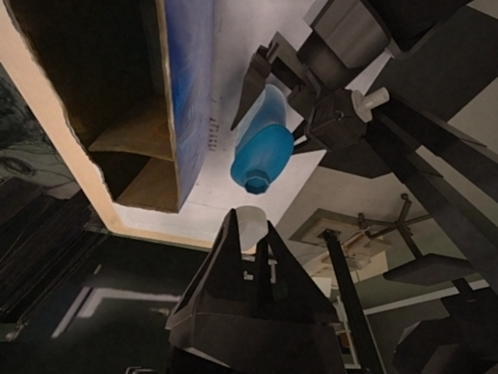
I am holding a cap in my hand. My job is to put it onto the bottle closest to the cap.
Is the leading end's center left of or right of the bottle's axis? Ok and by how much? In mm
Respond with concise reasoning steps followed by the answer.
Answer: Leading end at (247, 217), bottle at (256, 186)
Gap along the axis ≈ 35.1 mm
Pushed straight on, it lands at (249, 188)
Its miss has a component of 6.1 px left
Scale that way ≈ 1.0 px/mm
Offset = 6.1 / 1.0 = 6.1 mm
=> Left, 6.1 mm

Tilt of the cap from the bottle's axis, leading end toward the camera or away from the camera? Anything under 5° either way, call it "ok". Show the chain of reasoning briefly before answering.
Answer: Leading end at (247, 217)
20 mm back along its center line: (247, 238)
If it were straight, that would be at (246, 238)
The difference has a component of 0.2 px toward the camera
At about 0.64 px/mm, that's 0.2 / 0.64 = 0.3 mm
Its tail end leans asin(0.3 / 20) = 1° that way, so its leading end points away from the camera
=> ok
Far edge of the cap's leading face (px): (247, 227)
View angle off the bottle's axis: 45°
